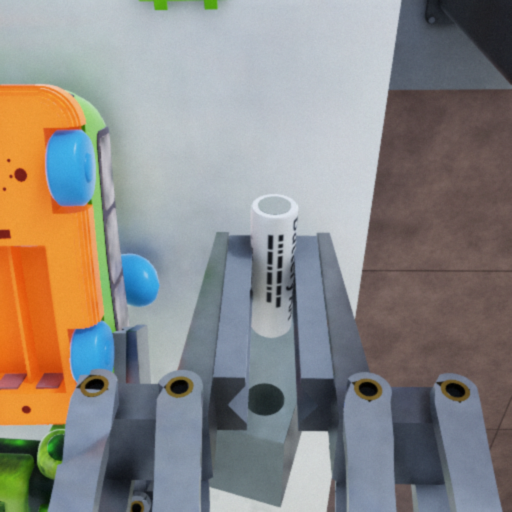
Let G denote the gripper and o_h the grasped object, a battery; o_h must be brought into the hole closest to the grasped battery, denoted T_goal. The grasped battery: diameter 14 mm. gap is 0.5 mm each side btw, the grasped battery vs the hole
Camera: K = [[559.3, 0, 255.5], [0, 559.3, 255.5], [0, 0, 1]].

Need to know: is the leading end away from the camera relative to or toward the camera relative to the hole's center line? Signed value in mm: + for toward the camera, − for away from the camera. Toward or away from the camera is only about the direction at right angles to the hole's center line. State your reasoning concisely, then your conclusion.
Leading end at (270, 326), hole at (264, 399)
Gap along the axis ≈ 33.9 mm
Pushed straight in, it lands at (269, 389)
Its miss has a component of 10.0 px away from the camera
Scale that way ≈ 2.1 px/mm
Offset = 10.0 / 2.1 = 4.8 mm
Answer: -4.8

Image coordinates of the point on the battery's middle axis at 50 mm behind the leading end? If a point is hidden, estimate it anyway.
(274, 205)

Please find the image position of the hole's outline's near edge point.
(264, 415)

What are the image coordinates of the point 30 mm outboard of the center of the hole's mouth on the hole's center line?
(265, 344)

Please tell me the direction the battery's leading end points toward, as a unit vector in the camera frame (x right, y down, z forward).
[-0.01, 0.79, 0.61]

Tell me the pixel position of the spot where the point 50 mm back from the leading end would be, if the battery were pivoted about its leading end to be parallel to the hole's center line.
(273, 206)

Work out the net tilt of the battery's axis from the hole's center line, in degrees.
0 deg
